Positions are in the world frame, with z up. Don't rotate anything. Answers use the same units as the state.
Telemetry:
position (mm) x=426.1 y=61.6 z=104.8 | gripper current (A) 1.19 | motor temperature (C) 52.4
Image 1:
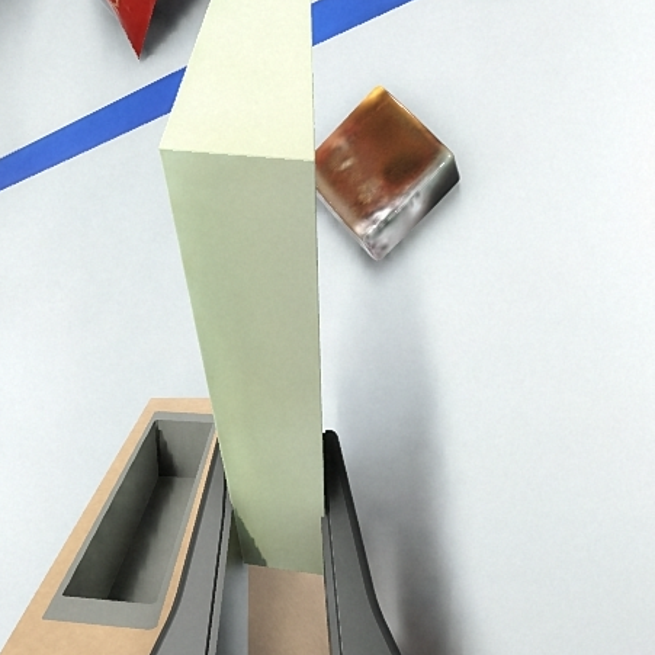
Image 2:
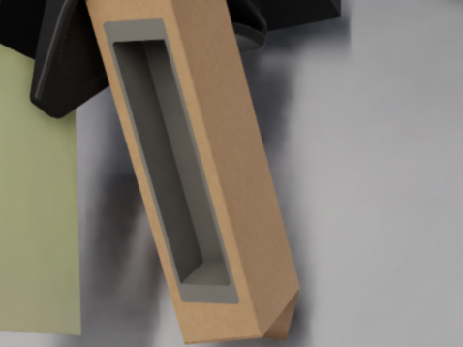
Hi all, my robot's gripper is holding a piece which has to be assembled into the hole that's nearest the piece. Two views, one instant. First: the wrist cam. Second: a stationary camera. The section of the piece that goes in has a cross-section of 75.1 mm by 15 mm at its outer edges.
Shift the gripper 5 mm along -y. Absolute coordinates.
x=426.1 y=56.6 z=104.8
